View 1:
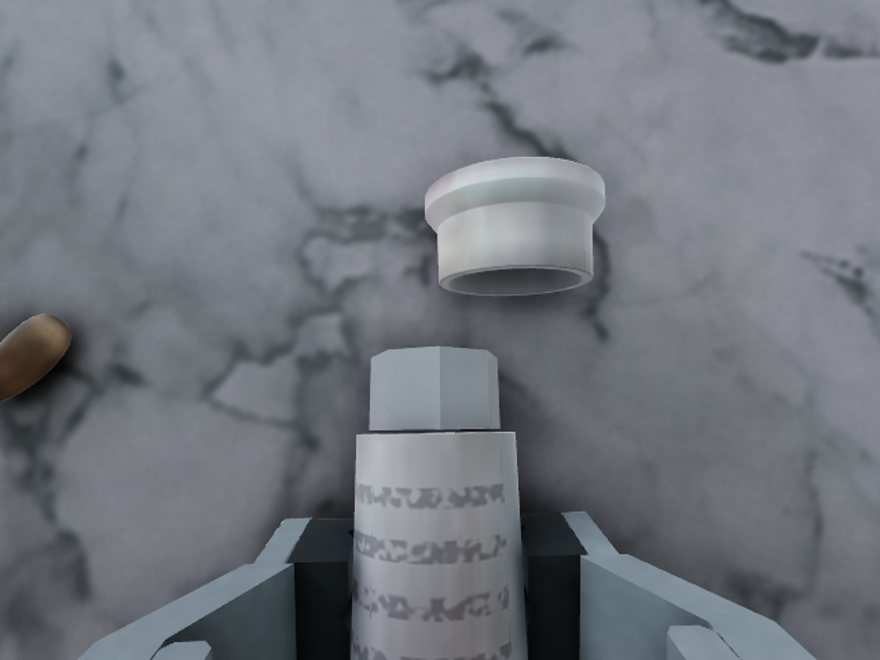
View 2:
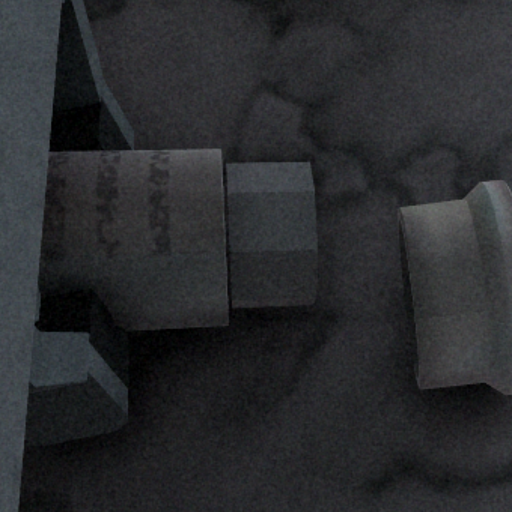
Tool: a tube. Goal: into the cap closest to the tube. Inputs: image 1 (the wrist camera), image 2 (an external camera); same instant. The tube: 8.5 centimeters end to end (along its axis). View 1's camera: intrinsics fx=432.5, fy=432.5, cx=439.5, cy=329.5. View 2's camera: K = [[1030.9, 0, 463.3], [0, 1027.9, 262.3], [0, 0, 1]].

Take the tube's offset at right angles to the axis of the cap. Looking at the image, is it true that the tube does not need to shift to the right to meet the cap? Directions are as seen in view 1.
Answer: No
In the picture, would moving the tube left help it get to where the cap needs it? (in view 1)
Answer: No
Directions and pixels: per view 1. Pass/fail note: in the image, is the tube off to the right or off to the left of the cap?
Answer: Off to the left
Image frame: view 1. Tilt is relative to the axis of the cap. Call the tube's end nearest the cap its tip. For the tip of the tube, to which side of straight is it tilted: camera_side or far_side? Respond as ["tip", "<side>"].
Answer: ["tip", "far_side"]
